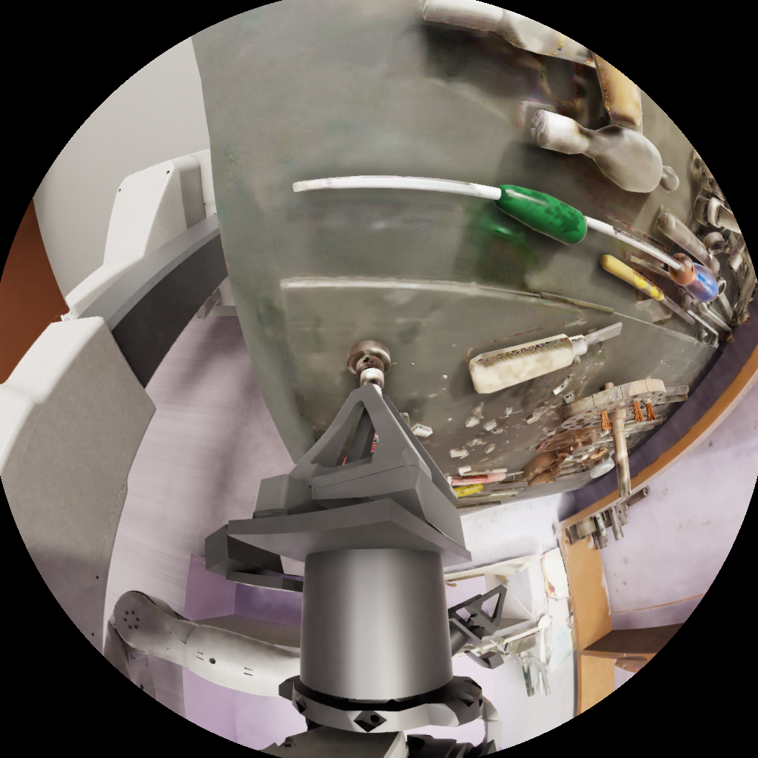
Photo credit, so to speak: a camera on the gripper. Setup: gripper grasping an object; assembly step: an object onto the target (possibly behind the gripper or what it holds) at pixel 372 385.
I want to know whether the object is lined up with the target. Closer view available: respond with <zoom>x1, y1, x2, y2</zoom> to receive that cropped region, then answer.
<zoom>300, 330, 400, 430</zoom>
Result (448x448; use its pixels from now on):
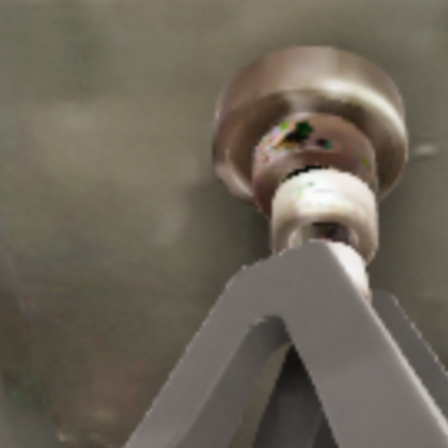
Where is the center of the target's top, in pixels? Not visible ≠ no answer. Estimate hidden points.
(323, 247)
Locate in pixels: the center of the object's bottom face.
(324, 268)
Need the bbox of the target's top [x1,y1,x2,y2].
[270, 210, 377, 282]
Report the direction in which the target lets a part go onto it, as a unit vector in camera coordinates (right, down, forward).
[-0.03, -0.73, 0.68]
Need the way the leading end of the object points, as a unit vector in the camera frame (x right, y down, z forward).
[-0.08, -0.64, 0.76]
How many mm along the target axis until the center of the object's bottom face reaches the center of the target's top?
6.4 mm
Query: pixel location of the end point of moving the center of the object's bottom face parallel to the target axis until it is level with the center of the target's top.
(323, 234)
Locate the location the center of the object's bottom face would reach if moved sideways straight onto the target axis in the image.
(324, 281)
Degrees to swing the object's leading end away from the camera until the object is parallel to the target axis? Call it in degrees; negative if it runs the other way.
-7
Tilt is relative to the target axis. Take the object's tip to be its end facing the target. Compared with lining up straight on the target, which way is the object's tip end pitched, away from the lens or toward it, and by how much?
Away from the lens, 7°
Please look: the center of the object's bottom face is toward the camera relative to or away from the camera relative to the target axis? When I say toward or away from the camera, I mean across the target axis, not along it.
Toward
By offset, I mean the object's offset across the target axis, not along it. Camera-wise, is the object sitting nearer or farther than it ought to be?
nearer
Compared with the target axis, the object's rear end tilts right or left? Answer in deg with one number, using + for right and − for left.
3
